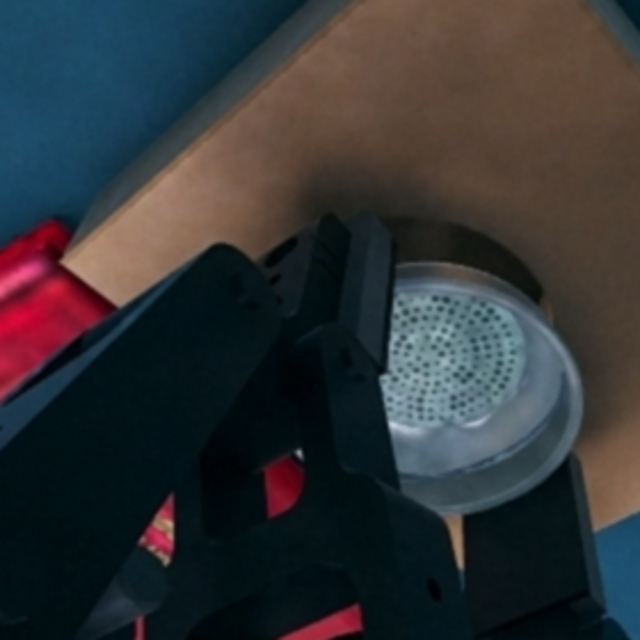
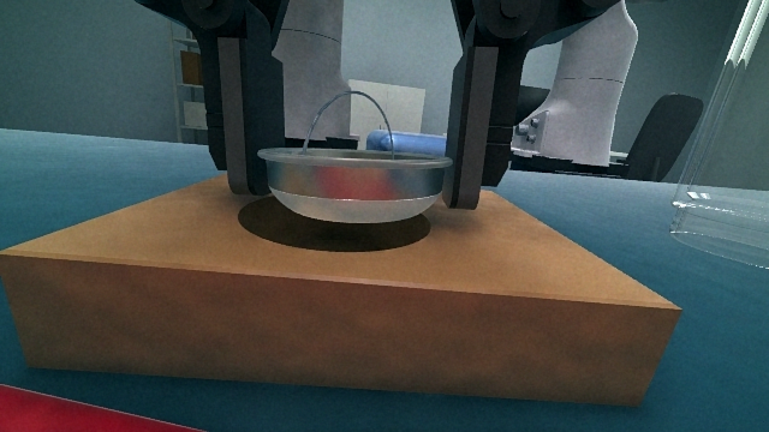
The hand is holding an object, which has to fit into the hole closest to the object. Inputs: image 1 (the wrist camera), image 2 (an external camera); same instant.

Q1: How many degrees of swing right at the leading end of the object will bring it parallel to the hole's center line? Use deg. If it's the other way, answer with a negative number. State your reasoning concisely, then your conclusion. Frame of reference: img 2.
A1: Leading end at [356, 207]
30 mm back along its center line: [359, 96]
If it were straight, that would be at [365, 96]
The difference has a component of 5.5 px left
At about 3.85 px/mm, that's 5.5 / 3.85 = 1.4 mm
Its tail end leans asin(1.4 / 30) = 3° that way, so its leading end points right
Answer: -3

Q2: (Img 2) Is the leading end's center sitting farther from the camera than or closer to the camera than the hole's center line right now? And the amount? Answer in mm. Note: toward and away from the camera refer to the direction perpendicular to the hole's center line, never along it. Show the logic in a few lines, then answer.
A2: Img 2: leading end at [356, 207], hole at [339, 214]
Img 1: leading end at [429, 355], hole at [407, 336]
Let g be the gap along the axis, d the offset away from img 2's camera, and s the offset to the right in img 2
s ≈ 4.8 mm
In img 2 it looks 2.2 mm out along the axis: 0.95 g + 0.3 d - 0.01 s = 2.2
In img 1 it looks 3.1 mm out along the axis: 0.65 g - 0.57 d + 0.5 s = 3.1
Solving: g = 2.0 mm, d = 1.1 mm
Answer: farther, 1.1 mm

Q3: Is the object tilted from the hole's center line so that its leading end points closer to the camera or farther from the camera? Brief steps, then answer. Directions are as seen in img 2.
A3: If it were straight, the object would be seen about 74° from end-on
It's seen about 78° from end-on
Its tail end leans 78 - 74 = 4° farther from the camera, so its leading end points closer to the camera
Answer: closer

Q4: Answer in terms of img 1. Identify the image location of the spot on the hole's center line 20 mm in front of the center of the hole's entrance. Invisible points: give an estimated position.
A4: [401, 415]

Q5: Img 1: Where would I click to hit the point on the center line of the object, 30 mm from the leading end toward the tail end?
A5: [426, 473]

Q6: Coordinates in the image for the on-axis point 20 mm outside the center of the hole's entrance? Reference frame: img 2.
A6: [343, 142]

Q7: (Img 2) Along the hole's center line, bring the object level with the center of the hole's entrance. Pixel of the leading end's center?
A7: [356, 214]

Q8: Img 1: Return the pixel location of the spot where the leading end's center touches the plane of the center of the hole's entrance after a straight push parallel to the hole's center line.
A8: [430, 347]
